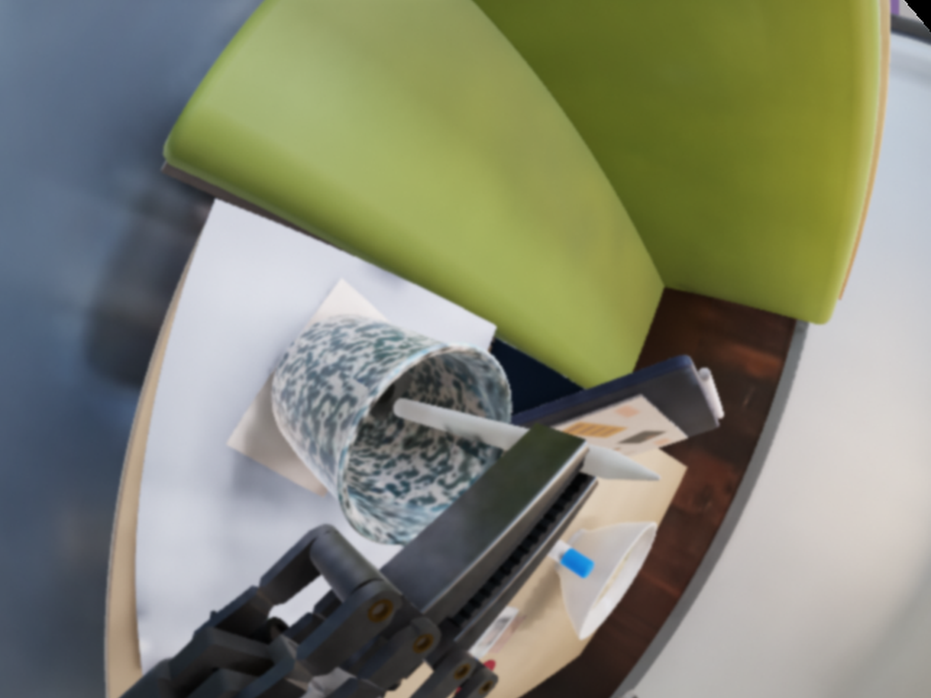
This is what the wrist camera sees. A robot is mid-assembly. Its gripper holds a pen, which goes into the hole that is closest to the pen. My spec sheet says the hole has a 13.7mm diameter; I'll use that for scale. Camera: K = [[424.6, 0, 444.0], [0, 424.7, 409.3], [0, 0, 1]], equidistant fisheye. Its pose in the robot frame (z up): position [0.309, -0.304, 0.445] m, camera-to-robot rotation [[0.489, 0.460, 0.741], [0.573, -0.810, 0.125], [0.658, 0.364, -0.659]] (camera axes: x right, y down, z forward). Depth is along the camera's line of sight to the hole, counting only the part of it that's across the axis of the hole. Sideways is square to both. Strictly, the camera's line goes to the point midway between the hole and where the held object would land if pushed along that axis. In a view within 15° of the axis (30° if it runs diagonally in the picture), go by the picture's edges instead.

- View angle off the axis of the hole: 40 deg
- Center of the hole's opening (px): [383, 391]

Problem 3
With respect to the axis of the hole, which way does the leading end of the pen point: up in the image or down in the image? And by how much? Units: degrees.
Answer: Down, 9 deg

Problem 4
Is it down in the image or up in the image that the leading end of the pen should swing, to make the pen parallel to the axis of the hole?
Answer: Up

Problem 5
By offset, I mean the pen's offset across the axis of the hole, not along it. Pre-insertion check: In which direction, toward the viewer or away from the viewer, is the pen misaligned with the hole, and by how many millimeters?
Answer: Away from the viewer, 7.8 mm

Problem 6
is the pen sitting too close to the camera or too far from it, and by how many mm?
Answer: too far from the camera, 7.8 mm

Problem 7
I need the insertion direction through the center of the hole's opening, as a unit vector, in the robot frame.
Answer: [0.00, 0.00, -1.00]

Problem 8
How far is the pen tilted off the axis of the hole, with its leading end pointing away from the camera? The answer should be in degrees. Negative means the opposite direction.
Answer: +9

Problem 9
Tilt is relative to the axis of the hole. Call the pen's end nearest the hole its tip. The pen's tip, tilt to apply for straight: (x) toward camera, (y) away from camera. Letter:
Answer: x
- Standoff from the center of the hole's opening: 7.0 mm

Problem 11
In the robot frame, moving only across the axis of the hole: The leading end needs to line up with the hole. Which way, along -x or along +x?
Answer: -x
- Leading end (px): [399, 406]

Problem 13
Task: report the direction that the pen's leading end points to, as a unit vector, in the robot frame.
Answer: [0.17, -0.14, -0.97]
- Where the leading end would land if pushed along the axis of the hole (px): [390, 401]
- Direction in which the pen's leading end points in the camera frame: [-0.64, -0.16, 0.75]
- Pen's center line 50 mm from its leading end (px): [469, 426]
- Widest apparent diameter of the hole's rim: 28 px
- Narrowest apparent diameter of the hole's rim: 21 px

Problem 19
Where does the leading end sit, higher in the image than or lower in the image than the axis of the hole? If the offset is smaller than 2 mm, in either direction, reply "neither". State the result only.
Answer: Lower
